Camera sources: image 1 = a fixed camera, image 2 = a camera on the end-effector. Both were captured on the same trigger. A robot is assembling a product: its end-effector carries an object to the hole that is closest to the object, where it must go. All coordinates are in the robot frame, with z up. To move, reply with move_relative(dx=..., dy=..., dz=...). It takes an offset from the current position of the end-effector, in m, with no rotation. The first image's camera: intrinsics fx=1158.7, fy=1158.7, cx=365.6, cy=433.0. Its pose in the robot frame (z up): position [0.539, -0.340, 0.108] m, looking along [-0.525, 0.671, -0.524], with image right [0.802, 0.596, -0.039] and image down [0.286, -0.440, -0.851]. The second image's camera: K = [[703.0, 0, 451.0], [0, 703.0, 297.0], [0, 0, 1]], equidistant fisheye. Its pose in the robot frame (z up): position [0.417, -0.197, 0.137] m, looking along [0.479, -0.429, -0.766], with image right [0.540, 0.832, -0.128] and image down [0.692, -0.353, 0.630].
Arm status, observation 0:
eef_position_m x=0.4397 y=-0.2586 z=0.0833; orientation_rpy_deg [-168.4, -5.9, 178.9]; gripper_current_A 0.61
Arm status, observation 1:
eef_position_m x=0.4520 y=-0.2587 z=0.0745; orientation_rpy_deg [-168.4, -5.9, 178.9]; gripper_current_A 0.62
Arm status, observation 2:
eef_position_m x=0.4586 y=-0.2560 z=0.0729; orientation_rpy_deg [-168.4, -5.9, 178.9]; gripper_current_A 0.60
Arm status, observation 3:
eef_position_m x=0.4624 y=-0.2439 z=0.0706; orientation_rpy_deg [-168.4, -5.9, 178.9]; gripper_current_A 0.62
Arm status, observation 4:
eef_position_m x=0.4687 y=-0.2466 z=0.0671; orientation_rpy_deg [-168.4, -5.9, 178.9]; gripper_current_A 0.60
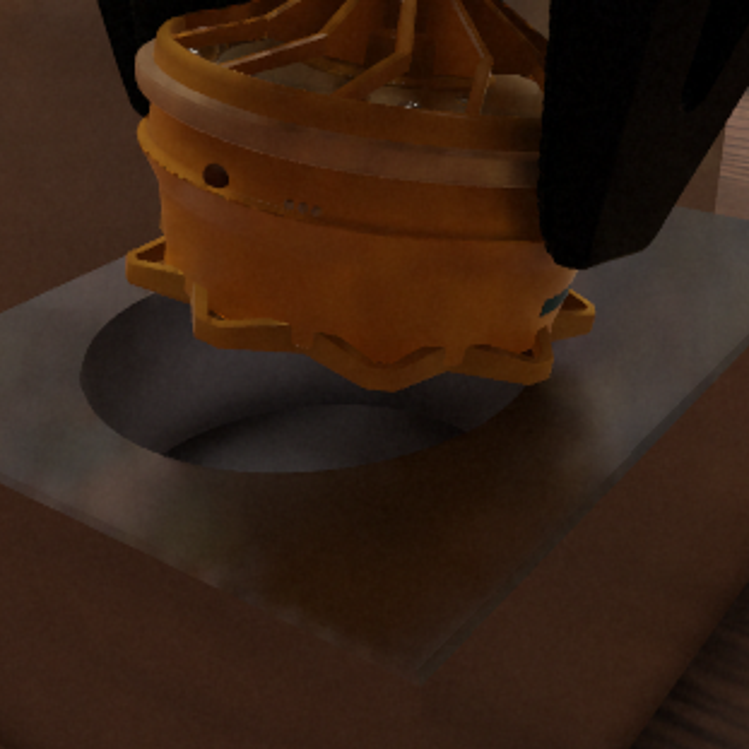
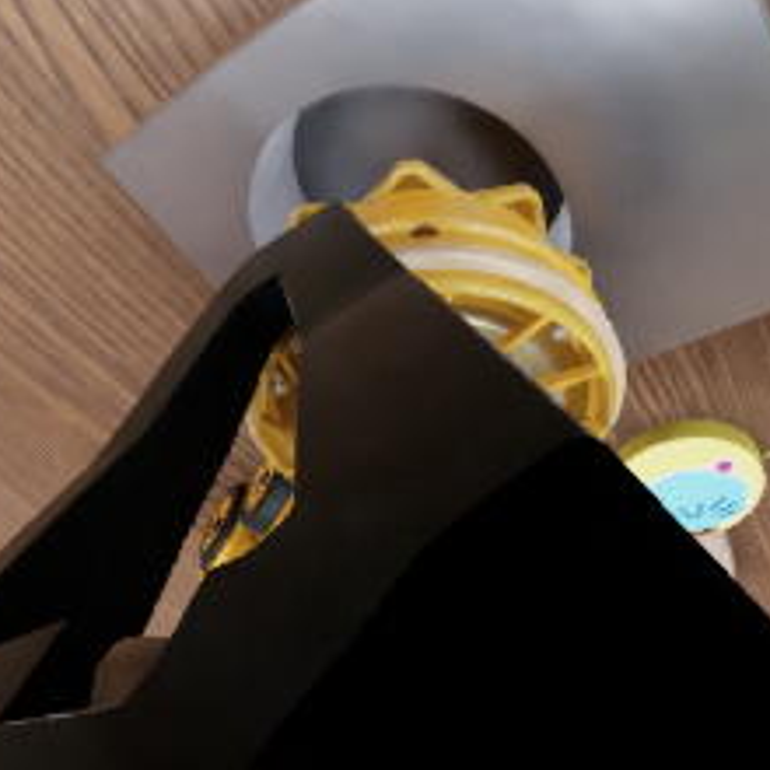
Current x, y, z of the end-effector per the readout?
x=0.4687 y=-0.2466 z=0.0671
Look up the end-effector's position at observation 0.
x=0.4397 y=-0.2586 z=0.0833
